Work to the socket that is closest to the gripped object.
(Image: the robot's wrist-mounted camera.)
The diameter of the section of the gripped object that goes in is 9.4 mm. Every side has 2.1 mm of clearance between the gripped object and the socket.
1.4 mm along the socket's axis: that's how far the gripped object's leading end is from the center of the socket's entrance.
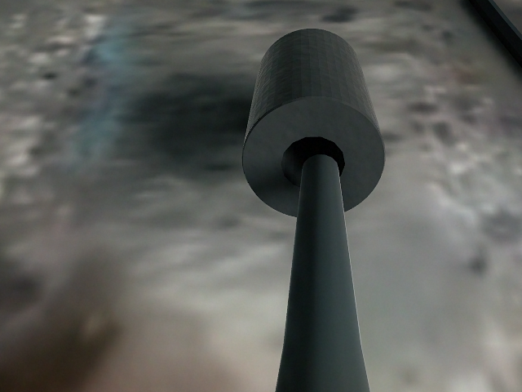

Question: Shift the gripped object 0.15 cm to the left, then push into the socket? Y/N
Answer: No. Swing the gripped object's rear end 4° toward the viewer, pivoting on its leading end. Then make that move, and slide it straight in.
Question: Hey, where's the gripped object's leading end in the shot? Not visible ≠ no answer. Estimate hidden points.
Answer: [320, 169]
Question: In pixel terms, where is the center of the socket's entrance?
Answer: [312, 164]
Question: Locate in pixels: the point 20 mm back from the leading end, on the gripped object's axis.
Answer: [321, 236]
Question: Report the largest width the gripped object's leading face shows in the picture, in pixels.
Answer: 37 px
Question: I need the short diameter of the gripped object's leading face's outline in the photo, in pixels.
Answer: 29 px
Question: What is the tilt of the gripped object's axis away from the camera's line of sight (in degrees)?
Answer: 36°
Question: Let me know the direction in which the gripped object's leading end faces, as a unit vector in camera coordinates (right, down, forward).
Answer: [0.09, -0.64, 0.76]
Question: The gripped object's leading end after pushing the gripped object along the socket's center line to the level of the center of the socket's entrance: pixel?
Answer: [319, 165]
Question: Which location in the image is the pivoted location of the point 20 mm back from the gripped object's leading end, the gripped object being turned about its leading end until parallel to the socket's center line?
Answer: [324, 231]
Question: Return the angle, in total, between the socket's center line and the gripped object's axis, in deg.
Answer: 4°
